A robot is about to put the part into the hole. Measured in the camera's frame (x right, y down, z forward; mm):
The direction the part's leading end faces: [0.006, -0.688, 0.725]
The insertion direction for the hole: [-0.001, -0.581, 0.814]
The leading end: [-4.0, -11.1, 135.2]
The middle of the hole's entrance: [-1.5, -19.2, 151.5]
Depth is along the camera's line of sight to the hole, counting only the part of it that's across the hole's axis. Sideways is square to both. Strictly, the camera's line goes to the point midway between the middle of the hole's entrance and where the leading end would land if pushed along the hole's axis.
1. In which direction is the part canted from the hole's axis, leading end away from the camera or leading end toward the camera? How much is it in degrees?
toward, 8.0°
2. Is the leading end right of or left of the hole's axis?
left
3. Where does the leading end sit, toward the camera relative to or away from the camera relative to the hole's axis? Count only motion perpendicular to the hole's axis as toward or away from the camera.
toward
